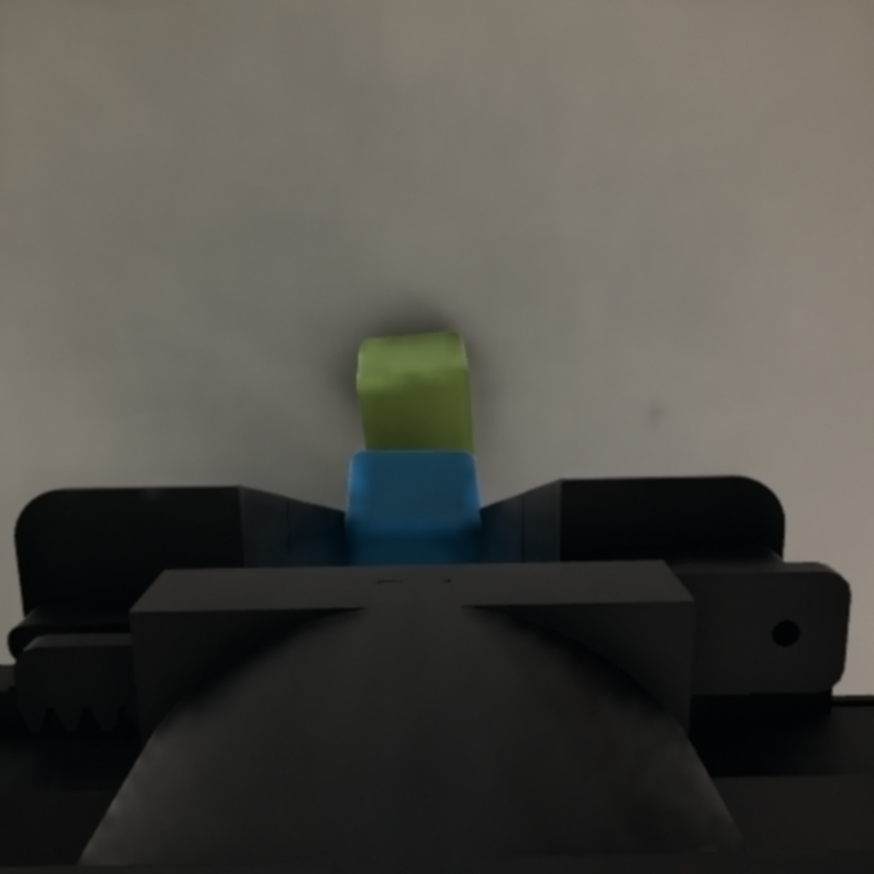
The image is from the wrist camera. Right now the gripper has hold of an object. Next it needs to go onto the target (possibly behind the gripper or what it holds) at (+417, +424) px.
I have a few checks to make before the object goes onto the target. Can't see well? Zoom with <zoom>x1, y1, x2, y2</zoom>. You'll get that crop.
<zoom>280, 280, 550, 550</zoom>
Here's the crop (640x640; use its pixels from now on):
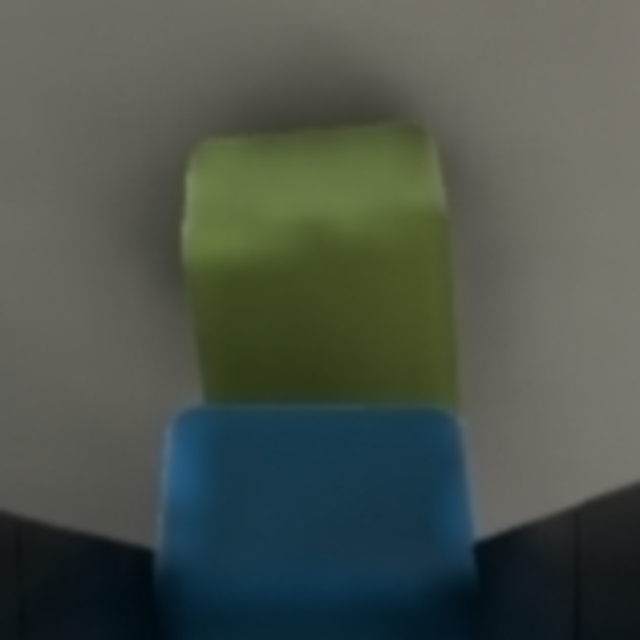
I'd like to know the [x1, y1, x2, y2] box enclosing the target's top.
[185, 220, 458, 459]
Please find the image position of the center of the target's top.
(326, 343)
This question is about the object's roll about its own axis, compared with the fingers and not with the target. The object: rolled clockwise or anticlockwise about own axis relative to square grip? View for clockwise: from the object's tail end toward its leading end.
Clockwise
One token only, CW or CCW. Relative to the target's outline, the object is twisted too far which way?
CW
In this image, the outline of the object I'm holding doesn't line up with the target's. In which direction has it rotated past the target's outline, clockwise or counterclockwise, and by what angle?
Clockwise, 5.8°.
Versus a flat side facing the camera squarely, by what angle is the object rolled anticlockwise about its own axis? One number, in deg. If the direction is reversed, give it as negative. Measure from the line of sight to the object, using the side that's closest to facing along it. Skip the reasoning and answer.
-1.4
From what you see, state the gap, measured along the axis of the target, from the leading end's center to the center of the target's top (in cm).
2.07
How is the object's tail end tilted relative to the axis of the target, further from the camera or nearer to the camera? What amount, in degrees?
4.9 degrees further
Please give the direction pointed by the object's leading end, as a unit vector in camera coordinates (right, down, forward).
[-0.03, -0.56, 0.83]
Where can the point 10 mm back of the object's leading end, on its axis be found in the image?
(315, 576)
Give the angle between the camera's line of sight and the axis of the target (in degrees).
28.3
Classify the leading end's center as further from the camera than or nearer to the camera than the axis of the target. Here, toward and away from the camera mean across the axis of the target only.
Further
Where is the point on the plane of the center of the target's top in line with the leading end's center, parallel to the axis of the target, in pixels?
(309, 396)
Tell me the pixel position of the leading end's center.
(314, 507)
